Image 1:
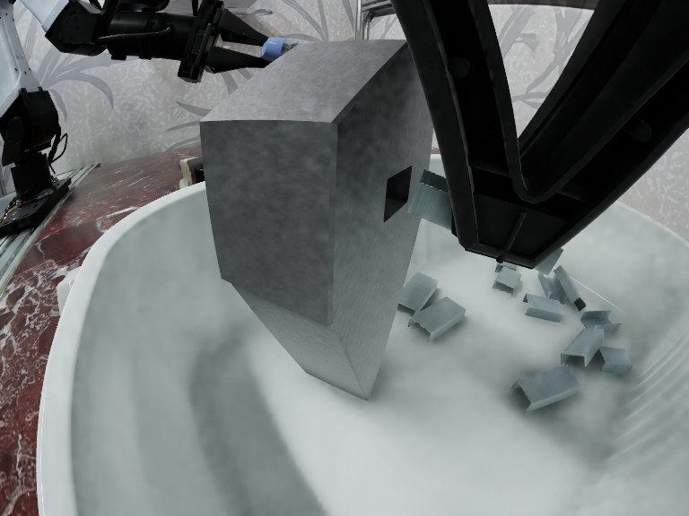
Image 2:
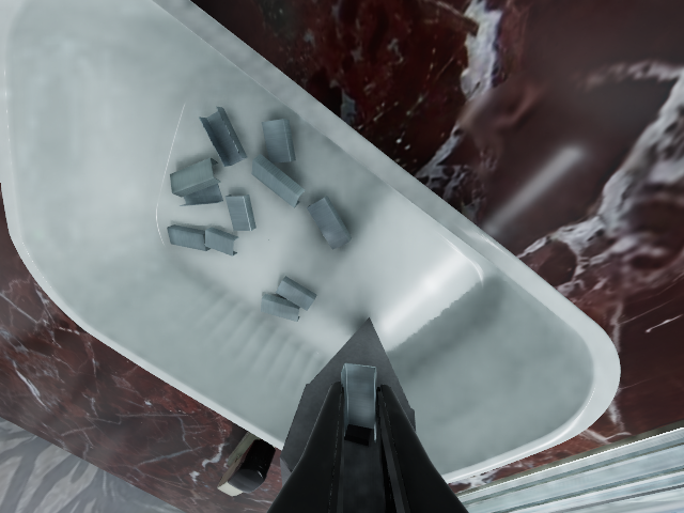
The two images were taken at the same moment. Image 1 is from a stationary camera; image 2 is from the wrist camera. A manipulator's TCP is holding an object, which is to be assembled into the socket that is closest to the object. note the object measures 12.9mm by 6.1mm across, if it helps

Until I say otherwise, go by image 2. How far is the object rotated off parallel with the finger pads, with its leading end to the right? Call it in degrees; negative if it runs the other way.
0
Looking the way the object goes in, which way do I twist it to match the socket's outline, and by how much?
Counterclockwise, 3°
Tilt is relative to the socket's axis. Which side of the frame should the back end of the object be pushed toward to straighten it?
Right
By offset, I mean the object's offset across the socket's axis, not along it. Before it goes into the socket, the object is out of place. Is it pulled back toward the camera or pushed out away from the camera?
Pulled back
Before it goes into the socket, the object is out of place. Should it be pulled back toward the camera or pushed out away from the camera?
Pushed out
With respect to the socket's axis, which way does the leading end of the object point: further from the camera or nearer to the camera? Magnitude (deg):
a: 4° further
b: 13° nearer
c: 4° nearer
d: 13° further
b
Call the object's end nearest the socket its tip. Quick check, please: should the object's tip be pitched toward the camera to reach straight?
No
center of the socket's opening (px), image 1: (399, 191)
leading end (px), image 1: (416, 189)
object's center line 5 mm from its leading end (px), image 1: (440, 199)
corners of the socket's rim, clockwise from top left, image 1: (387, 179), (412, 165), (407, 201), (383, 224)
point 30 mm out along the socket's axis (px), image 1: (542, 229)
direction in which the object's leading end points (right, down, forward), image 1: [-0.91, -0.39, 0.14]
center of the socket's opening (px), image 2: (353, 430)
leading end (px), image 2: (360, 432)
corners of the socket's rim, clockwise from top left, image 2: (338, 415), (372, 424), (371, 447), (333, 437)
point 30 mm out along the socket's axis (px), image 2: (361, 385)
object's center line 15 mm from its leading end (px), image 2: (360, 401)
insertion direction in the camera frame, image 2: [-0.07, 0.89, 0.45]
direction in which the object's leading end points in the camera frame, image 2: [0.04, 0.98, 0.21]
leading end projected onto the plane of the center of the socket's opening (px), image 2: (359, 438)
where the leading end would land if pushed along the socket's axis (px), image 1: (395, 184)
